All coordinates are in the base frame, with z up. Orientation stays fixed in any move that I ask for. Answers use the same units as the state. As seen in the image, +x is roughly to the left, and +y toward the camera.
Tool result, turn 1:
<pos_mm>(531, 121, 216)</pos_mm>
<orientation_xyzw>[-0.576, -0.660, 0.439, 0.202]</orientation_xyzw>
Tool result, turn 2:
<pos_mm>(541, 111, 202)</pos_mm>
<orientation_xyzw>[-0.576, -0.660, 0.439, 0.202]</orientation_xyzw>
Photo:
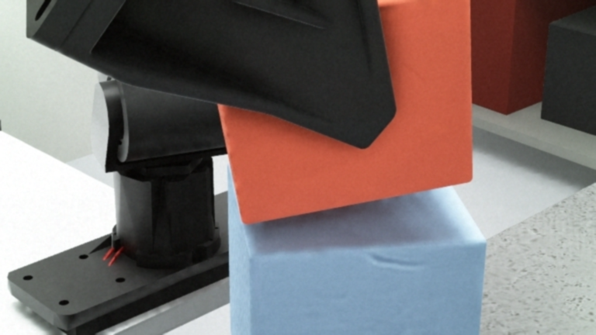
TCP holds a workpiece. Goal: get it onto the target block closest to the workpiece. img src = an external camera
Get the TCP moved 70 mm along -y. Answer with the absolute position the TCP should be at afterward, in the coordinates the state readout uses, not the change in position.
(541, 41, 202)
